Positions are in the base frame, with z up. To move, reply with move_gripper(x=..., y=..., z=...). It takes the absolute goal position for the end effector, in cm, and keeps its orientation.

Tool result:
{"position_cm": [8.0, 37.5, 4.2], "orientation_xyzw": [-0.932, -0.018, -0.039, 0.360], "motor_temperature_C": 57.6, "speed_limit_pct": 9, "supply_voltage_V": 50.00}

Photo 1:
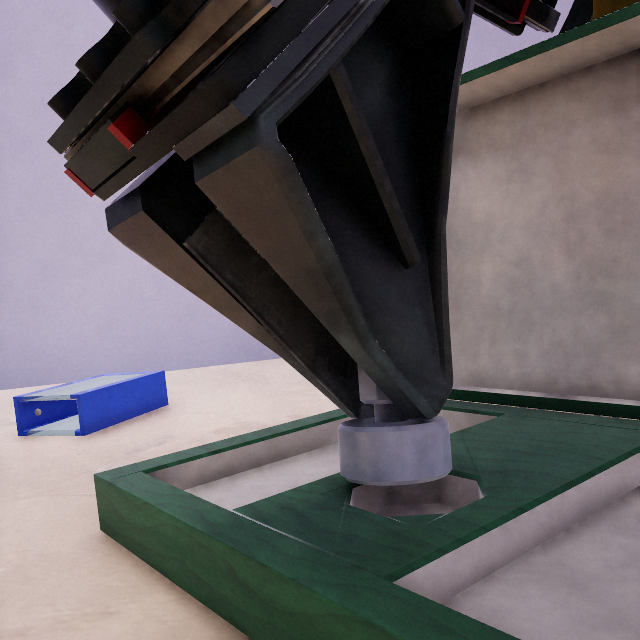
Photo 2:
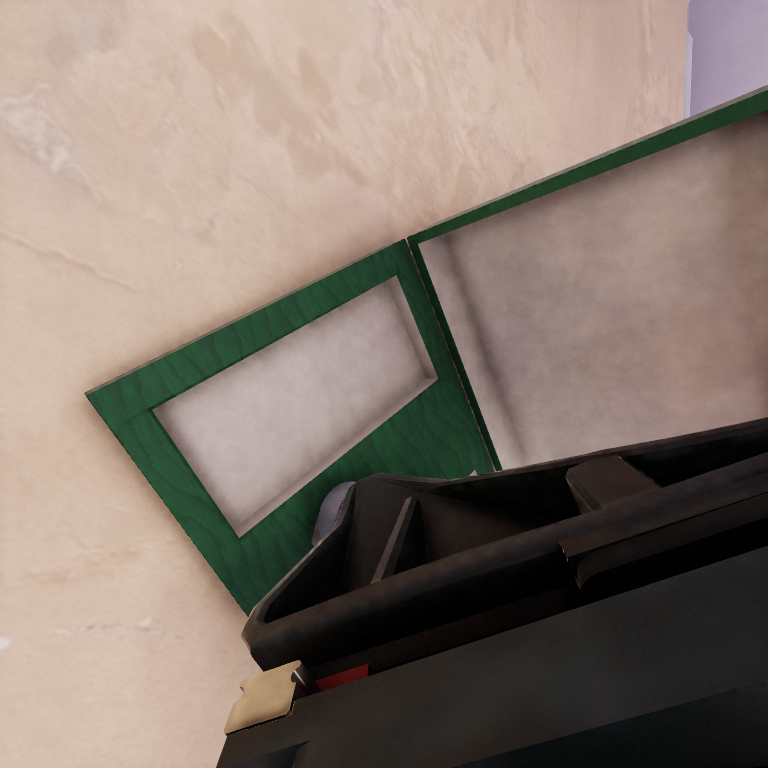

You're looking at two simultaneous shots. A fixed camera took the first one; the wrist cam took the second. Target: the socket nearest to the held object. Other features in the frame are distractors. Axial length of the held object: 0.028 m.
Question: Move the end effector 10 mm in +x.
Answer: move_gripper(x=9.0, y=37.5, z=4.2)

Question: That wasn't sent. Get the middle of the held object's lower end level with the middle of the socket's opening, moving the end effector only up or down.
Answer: move_gripper(x=8.0, y=37.5, z=4.0)

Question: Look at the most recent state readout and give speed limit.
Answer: 9%
